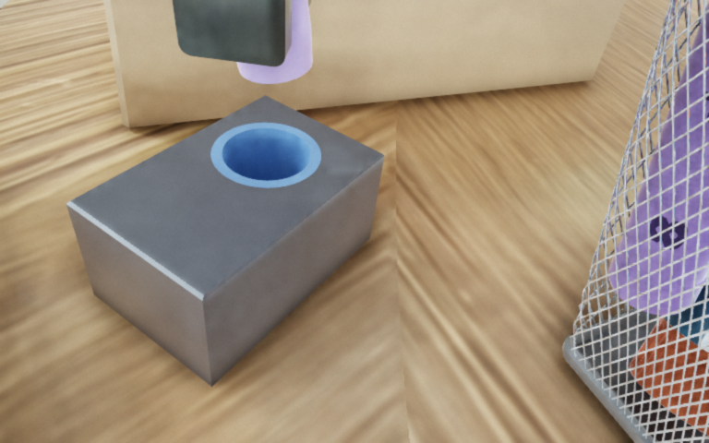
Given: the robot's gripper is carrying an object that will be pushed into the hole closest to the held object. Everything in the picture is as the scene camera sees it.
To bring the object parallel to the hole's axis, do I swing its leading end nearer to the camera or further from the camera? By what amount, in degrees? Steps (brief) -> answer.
If it were straight, the object would be seen about 62° from end-on
It's seen about 64° from end-on
Its back end leans 64 - 62 = 2° further from the camera, so its leading end points nearer to the camera
Answer: Further, 2 degrees
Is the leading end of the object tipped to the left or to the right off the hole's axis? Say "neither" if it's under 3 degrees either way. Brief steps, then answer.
Leading end at (276, 66)
10 mm back along its center line: (269, 23)
If it were straight, that would be at (276, 23)
The difference has a component of 7.5 px to the left
At about 4.73 px/mm, that's 7.5 / 4.73 = 1.6 mm
Its back end leans asin(1.6 / 10) = 9° that way, so its leading end points to the right
Answer: Right
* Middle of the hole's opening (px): (266, 152)
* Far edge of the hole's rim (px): (267, 128)
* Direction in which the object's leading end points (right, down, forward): [0.05, 0.74, 0.67]
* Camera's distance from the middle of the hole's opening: 14.9 cm
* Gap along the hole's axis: 24.4 mm
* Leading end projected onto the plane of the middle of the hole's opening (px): (274, 154)
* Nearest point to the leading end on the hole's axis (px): (267, 65)
